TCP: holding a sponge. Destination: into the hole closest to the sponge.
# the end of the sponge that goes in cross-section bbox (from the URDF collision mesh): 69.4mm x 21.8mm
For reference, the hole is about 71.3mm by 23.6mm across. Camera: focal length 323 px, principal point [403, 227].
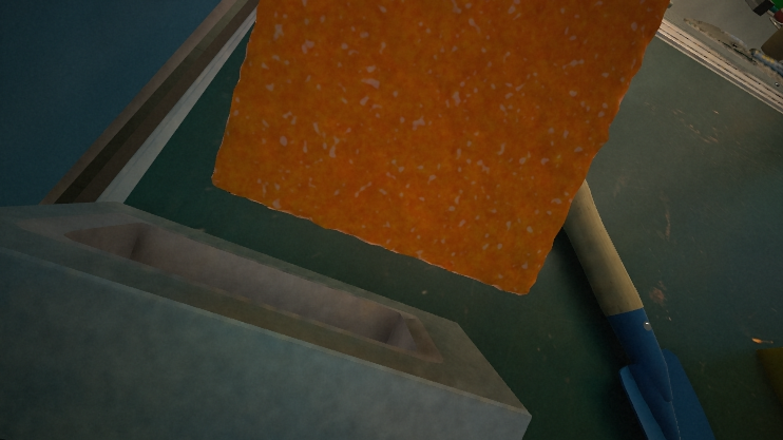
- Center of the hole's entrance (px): [270, 283]
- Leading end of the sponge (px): [377, 237]
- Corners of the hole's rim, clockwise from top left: [52, 234], [139, 221], [402, 313], [419, 354]
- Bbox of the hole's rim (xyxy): [52, 221, 419, 354]
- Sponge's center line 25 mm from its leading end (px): [418, 133]
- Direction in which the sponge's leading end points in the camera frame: [-0.37, 0.92, 0.17]
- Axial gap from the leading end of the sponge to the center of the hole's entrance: 19 mm
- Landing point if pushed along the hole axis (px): [346, 313]
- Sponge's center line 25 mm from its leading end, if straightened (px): [419, 136]
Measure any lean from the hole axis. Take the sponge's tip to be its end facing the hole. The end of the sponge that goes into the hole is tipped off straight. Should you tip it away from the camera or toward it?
toward
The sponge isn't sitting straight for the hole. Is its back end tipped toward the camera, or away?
Toward
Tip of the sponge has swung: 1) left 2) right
2
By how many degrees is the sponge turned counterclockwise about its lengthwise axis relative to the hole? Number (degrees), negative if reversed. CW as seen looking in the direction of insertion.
-2
